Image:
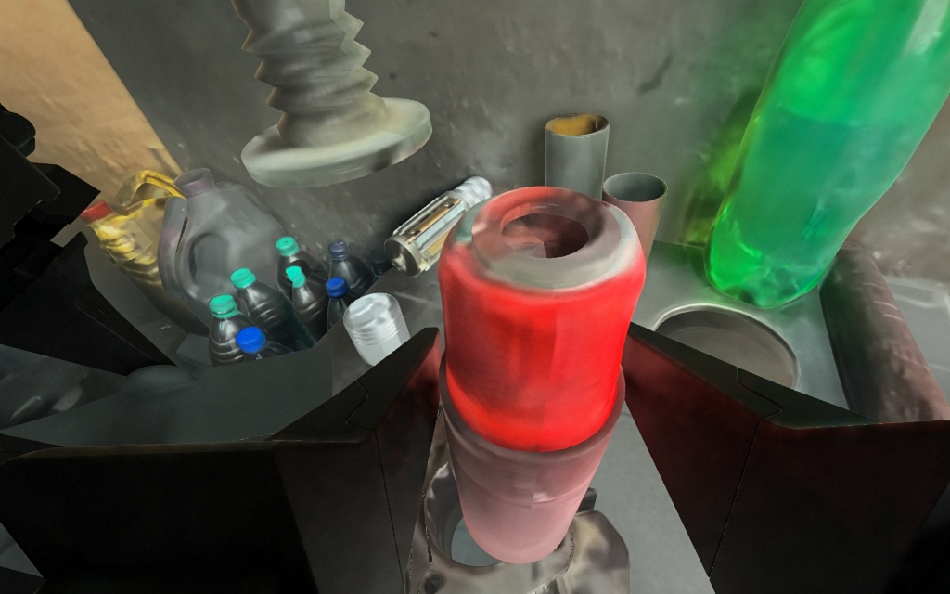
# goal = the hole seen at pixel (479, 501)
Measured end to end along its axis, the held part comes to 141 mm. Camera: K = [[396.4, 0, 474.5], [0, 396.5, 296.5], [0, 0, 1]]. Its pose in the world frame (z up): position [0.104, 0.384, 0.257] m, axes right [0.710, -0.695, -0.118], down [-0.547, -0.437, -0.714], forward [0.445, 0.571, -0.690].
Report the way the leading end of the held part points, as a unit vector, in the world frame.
[-0.05, 0.07, -1.00]
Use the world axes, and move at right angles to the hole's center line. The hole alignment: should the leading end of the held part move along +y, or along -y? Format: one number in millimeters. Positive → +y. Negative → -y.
12
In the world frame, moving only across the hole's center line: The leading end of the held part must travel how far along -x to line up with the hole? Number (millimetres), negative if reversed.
11
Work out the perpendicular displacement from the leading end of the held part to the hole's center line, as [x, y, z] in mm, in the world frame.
[-10.6, 12.2, 0.0]
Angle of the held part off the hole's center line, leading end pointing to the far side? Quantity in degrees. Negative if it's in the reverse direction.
2
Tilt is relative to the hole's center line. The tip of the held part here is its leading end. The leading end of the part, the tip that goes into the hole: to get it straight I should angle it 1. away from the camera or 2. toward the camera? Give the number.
2
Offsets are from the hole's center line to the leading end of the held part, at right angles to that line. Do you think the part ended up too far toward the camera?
Yes
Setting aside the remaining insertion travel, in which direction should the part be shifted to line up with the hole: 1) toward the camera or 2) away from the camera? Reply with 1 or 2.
2
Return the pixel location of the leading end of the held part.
(515, 499)
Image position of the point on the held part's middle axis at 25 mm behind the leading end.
(518, 477)
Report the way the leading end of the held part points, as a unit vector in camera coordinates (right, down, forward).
[0.03, 0.71, 0.71]
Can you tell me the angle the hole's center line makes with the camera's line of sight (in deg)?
20
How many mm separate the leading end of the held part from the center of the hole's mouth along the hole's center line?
4 mm
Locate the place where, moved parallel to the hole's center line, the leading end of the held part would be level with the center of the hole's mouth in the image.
(516, 503)
